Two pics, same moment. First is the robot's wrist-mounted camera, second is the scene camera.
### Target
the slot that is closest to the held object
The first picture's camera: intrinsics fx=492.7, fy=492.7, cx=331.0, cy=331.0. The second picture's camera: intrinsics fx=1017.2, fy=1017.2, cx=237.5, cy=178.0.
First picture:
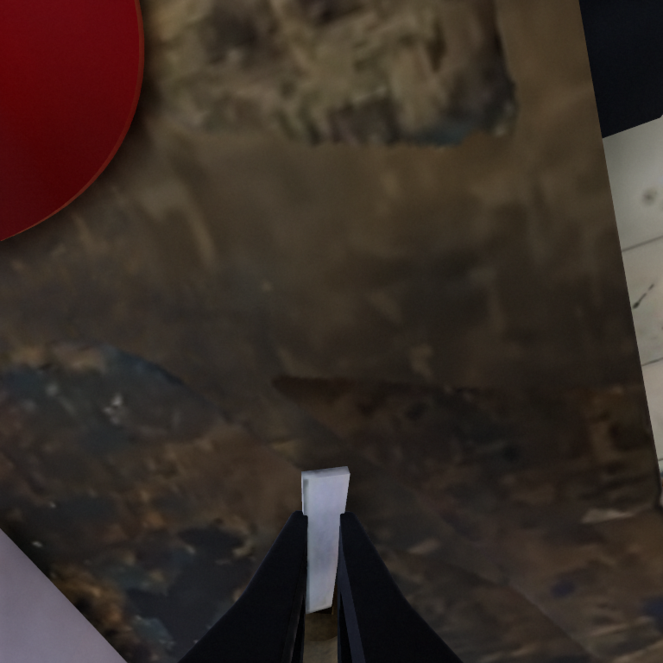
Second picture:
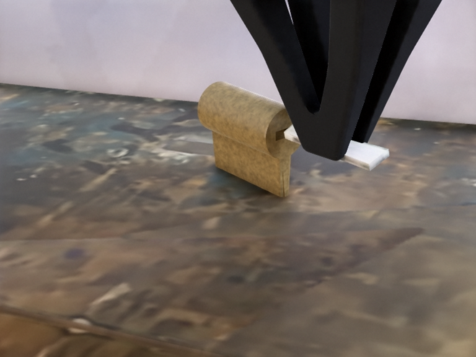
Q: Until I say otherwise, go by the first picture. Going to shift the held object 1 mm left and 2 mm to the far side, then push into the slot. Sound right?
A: Not yet. Swing the held object's back end 3 degrees right, pivoting on its leading end. Twist it 12 degrees clockwise, as seen from its back end. Then make that move, and push it straight in.
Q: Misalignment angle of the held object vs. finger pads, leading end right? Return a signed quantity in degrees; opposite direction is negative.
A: -1
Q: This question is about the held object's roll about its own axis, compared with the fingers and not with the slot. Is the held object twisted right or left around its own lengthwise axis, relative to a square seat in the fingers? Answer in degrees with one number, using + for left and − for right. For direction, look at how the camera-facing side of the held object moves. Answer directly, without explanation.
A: -11
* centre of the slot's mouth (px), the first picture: [314, 606]
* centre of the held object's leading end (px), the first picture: [317, 607]
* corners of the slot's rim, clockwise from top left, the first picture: [296, 599], [333, 602], [333, 614], [295, 611]
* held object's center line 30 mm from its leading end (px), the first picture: [323, 502]
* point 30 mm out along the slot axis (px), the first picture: [328, 502]
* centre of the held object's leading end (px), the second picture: [288, 130]
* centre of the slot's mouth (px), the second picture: [285, 133]
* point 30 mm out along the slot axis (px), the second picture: [352, 160]
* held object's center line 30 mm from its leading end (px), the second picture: [360, 153]
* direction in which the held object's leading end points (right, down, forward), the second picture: [-0.67, -0.26, 0.69]
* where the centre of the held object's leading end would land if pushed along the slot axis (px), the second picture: [284, 128]
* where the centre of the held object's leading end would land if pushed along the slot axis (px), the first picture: [316, 613]
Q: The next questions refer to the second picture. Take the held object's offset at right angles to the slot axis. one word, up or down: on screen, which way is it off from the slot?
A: up
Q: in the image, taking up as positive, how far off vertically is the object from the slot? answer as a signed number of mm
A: +1 mm
